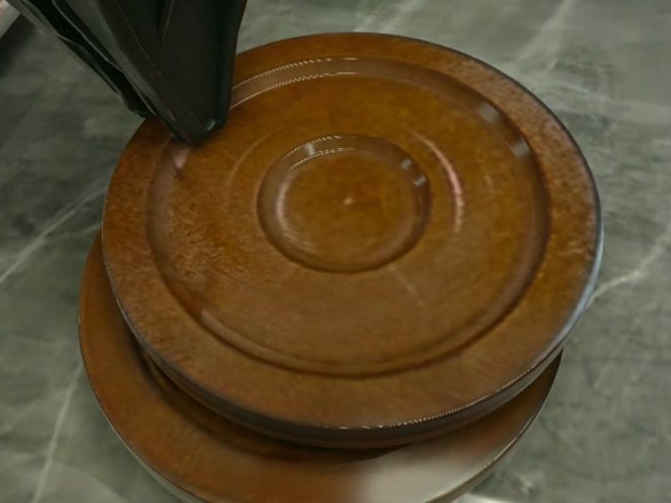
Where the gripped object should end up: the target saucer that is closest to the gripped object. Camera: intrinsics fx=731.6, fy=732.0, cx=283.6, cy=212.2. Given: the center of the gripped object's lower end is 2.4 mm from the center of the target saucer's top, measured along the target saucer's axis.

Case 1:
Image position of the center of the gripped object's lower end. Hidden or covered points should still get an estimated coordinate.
[345, 220]
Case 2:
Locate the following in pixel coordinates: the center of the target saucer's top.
[316, 272]
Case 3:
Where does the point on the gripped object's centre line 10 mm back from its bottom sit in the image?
[345, 195]
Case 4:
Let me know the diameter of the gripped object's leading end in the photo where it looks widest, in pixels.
471
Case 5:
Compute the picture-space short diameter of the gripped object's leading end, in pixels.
384
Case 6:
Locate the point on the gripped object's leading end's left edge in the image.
[118, 226]
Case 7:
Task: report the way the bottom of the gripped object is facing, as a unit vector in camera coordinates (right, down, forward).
[0.07, 0.60, 0.80]
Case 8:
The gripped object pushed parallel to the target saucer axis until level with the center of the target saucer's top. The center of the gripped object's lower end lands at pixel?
[345, 226]
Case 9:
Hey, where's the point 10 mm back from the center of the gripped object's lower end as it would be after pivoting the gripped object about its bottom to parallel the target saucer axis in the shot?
[345, 195]
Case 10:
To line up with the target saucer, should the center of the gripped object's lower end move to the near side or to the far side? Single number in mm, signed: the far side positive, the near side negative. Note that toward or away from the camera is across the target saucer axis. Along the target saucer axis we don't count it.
-12.8
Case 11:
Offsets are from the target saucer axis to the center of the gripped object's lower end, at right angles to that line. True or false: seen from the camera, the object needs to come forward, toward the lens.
True
